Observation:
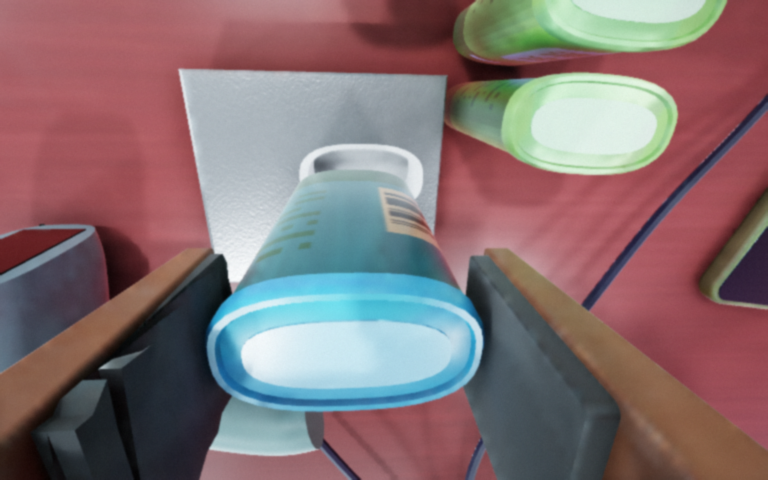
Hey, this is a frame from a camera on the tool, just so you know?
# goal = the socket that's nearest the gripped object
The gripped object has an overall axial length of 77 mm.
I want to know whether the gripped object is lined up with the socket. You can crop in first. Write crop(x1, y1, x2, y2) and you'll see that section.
crop(230, 60, 550, 380)
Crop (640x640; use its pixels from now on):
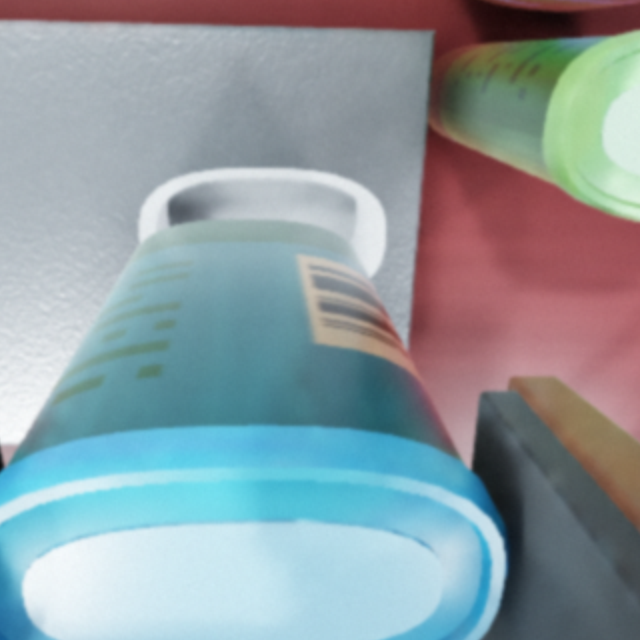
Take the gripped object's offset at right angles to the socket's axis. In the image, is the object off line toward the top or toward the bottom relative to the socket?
Toward the bottom
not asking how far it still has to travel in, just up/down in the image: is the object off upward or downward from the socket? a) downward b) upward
a
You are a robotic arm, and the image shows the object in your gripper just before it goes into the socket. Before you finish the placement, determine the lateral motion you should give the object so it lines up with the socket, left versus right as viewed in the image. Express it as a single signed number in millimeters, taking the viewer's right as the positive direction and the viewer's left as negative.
+3.1 mm
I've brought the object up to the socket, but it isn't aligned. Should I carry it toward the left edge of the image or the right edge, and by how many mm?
The right edge, 3.1 mm
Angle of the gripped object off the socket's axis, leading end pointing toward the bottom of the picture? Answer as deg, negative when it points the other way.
0
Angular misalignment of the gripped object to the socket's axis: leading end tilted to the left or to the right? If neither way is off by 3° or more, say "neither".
neither
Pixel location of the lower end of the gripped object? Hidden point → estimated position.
[247, 280]
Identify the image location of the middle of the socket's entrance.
[264, 237]
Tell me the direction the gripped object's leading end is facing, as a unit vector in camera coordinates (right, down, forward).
[-0.07, -0.39, 0.92]
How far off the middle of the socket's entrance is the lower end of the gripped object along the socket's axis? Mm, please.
Can't tell exactly from nearly end-on: roughly 4 to 19 mm. A look from the side would help.
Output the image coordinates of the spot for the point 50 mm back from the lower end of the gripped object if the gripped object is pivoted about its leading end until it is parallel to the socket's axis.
[240, 420]
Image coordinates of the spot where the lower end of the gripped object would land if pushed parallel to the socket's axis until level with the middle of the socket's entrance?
[248, 254]
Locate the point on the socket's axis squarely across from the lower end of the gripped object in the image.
[264, 261]
